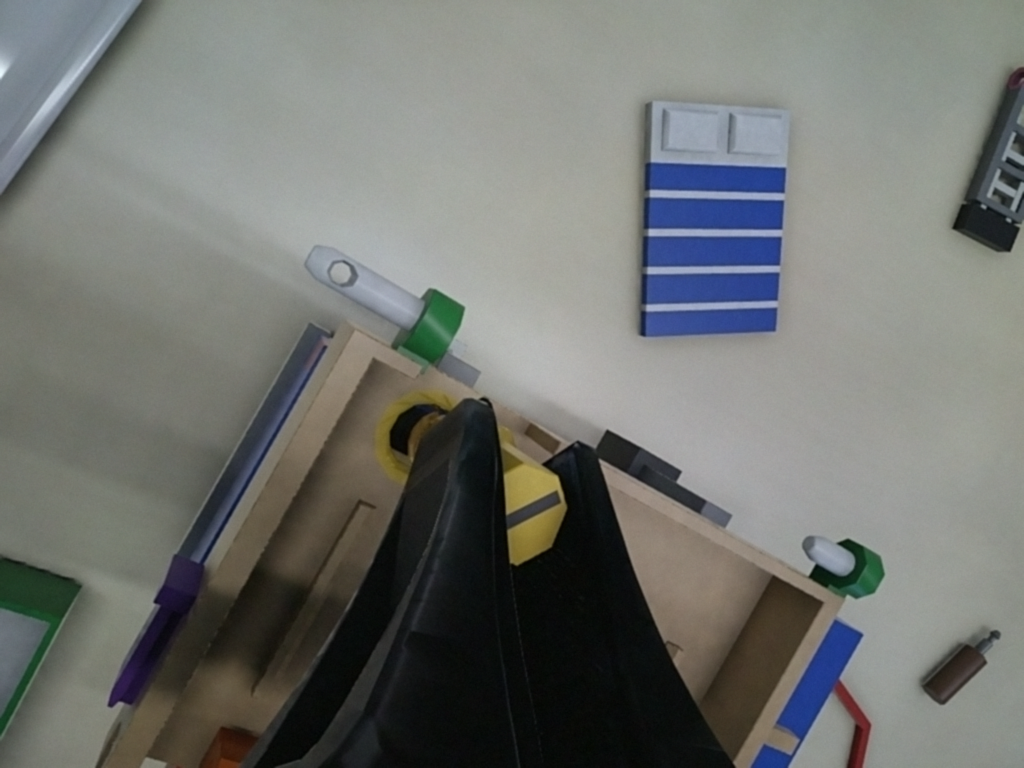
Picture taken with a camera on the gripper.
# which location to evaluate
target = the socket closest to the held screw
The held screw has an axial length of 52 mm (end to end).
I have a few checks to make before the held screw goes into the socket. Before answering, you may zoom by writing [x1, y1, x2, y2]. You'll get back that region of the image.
[340, 320, 560, 540]
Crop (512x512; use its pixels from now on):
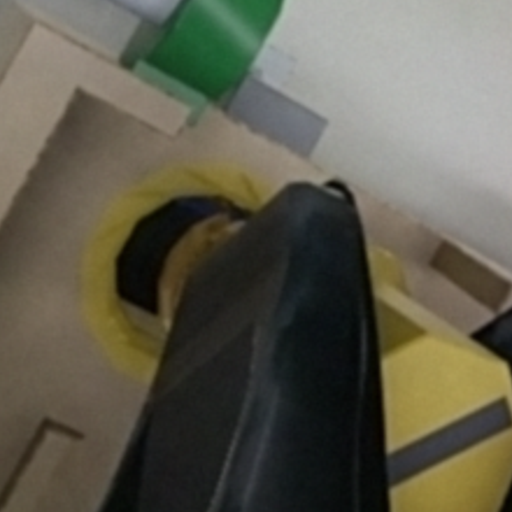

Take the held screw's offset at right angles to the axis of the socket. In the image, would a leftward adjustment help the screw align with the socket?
Yes

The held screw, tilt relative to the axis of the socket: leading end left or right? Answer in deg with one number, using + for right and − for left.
-5

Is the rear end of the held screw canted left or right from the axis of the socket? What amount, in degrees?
right, 5°

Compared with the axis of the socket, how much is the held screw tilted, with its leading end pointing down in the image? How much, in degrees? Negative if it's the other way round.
-1

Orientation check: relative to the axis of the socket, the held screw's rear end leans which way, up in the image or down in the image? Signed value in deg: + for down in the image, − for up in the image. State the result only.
1

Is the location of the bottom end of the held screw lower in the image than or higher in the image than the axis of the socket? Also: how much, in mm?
higher, 1.2 mm

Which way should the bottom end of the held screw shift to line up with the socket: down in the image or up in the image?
down

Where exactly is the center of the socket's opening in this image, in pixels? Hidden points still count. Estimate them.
(199, 279)

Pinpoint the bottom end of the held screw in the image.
(230, 289)

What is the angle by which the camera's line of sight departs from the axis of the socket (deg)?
18°

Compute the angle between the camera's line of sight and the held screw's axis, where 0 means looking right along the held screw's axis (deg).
23°

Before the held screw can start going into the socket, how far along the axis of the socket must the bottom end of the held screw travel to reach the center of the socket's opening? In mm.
9.9 mm

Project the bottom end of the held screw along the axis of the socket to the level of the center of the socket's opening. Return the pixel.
(213, 268)

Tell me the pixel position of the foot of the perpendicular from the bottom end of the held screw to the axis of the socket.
(216, 301)
